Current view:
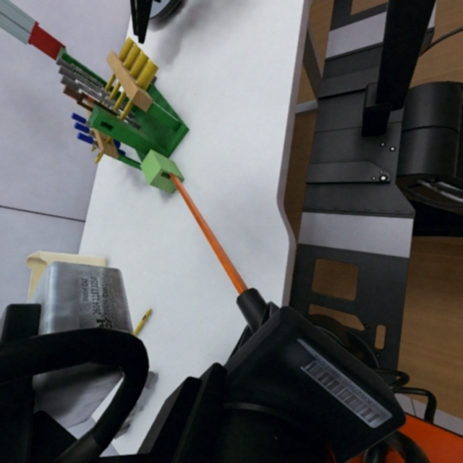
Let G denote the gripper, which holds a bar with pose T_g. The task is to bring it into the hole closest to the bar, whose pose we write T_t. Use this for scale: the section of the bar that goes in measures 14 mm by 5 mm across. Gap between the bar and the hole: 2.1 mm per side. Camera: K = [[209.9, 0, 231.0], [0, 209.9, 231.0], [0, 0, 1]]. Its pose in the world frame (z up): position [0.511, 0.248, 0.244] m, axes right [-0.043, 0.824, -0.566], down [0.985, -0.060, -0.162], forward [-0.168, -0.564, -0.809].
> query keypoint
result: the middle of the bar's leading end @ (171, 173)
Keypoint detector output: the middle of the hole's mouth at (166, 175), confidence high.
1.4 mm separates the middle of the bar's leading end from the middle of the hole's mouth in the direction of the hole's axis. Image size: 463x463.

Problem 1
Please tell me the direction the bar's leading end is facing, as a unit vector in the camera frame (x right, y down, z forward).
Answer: [-0.44, -0.60, 0.67]

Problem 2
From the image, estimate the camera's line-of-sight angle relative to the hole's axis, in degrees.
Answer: 40 degrees

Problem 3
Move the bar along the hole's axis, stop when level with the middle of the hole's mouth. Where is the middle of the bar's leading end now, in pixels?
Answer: (171, 172)

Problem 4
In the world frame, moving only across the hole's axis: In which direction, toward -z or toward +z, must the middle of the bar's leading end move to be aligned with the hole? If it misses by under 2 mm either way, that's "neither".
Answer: +z

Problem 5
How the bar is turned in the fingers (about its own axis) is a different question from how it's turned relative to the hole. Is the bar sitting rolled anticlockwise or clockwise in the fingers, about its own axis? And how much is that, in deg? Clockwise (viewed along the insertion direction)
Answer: Can't tell exactly from this view: probably between 22 degrees clockwise and 13 degrees anticlockwise. I'd look again from closer, or from another side.

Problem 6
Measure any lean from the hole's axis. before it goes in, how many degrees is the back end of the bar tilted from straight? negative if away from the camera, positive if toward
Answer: +14°

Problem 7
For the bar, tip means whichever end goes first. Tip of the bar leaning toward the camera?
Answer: No

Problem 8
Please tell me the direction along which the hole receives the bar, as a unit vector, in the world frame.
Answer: [-0.78, -0.62, 0.00]

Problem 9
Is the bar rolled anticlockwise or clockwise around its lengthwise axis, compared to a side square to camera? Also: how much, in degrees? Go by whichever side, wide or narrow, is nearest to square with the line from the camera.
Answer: Unclear from this view: probably between 8 degrees anticlockwise and 43 degrees anticlockwise. A closer look or another angle would help.

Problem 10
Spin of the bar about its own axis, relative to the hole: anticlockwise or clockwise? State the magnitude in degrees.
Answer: Can't tell exactly from this view: somewhere between 19 degrees clockwise and 15 degrees anticlockwise. I'd look again from closer, or from another side.

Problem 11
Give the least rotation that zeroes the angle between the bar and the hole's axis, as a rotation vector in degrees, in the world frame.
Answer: [-7, 9, -7]

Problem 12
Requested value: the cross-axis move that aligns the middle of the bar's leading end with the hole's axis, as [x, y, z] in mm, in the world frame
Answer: [5.7, -7.1, 4.6]
